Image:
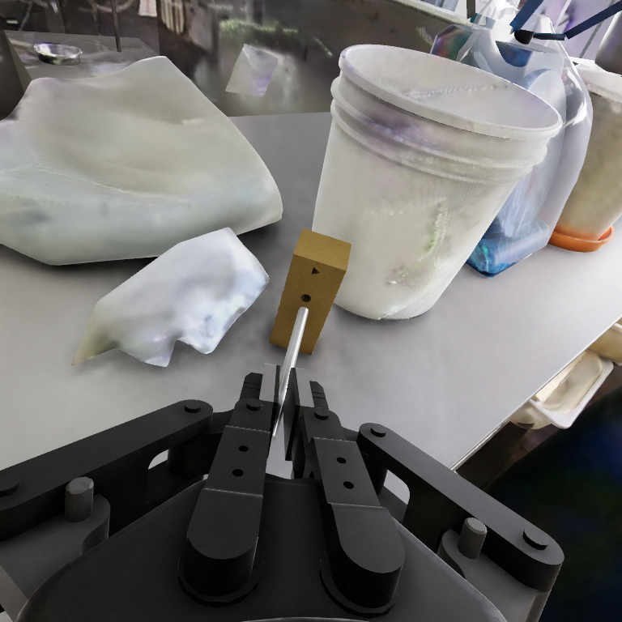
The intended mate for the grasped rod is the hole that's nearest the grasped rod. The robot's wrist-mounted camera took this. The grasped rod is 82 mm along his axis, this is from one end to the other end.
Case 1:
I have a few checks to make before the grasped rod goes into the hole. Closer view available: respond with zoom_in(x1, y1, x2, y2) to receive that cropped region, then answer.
zoom_in(260, 280, 360, 380)
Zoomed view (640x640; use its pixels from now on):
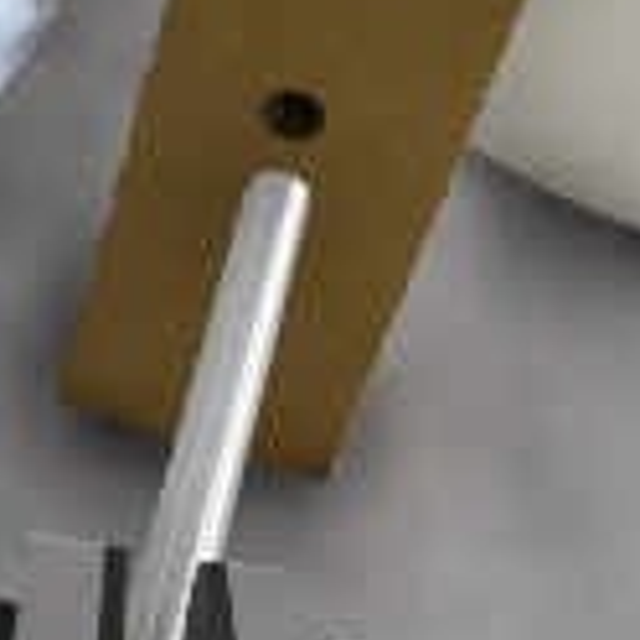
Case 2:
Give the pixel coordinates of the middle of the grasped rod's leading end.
(278, 195)
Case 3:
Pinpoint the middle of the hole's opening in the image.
(292, 115)
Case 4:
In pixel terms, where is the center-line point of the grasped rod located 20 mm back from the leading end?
(236, 350)
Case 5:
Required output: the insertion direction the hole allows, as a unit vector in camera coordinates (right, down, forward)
[0.17, -0.67, 0.72]
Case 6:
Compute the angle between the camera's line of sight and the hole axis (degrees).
42°
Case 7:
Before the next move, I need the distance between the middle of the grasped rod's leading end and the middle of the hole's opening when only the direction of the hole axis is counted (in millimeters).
16 mm
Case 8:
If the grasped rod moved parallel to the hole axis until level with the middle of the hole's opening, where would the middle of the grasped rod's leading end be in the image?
(308, 83)
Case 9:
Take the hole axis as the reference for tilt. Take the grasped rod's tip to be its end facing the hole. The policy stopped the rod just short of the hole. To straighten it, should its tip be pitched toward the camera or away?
Its tip should be pitched toward the camera.
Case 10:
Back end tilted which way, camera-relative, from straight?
Toward the camera.
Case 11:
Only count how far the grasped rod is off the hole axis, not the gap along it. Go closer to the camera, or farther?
Farther.
